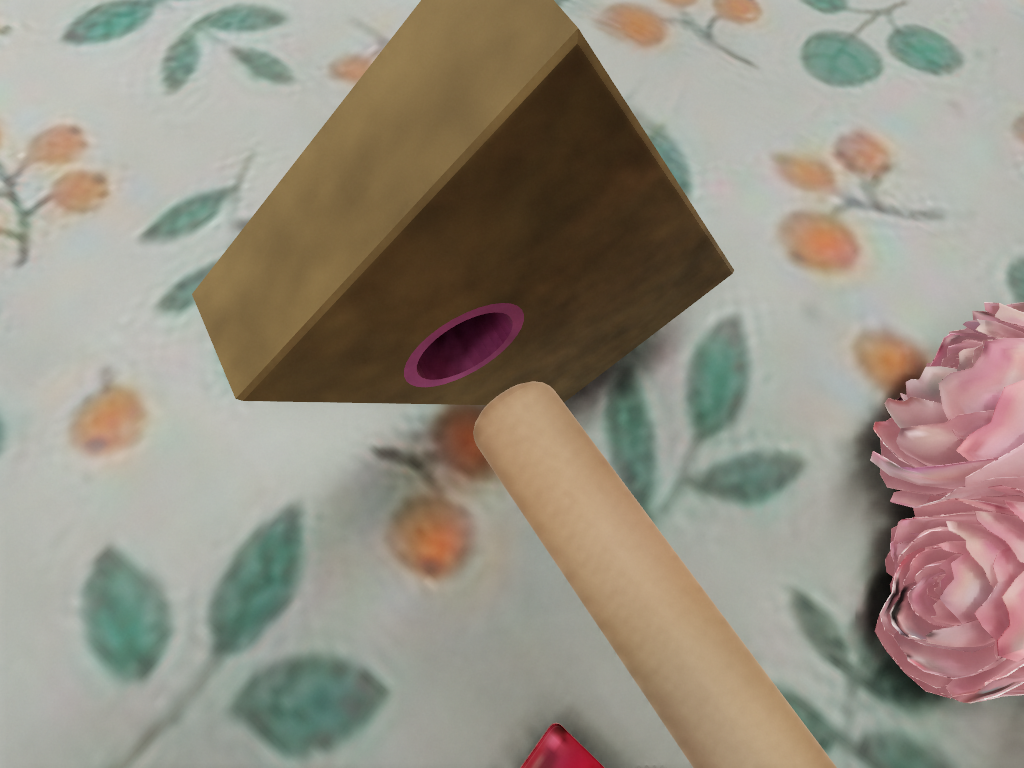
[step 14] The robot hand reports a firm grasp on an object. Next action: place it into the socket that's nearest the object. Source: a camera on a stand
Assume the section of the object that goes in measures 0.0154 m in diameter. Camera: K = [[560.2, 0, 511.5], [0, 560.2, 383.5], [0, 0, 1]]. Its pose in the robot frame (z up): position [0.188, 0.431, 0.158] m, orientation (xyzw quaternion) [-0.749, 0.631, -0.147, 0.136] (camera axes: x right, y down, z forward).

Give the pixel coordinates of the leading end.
(501, 397)
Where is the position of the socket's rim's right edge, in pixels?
(512, 320)
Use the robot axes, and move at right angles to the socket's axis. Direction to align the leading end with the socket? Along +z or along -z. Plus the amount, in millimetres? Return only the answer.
-z, 3.9 mm
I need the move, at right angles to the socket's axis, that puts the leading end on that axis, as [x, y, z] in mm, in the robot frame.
[0.0, 0.0, -3.9]
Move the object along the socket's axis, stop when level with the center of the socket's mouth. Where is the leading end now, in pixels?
(465, 337)
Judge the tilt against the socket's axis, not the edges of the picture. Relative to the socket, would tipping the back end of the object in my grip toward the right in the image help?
No
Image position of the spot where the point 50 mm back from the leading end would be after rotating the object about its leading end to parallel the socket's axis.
(681, 696)
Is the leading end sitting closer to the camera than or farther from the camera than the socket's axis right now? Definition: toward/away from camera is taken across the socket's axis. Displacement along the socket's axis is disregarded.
closer
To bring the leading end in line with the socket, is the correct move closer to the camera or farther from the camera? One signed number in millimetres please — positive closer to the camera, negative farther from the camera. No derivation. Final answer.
-3.9
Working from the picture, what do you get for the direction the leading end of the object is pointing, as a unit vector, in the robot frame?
[0.73, 0.69, 0.01]
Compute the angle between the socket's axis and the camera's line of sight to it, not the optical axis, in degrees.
66 deg
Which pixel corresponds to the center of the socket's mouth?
(465, 347)
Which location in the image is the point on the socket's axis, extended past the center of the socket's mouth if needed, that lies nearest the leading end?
(500, 405)
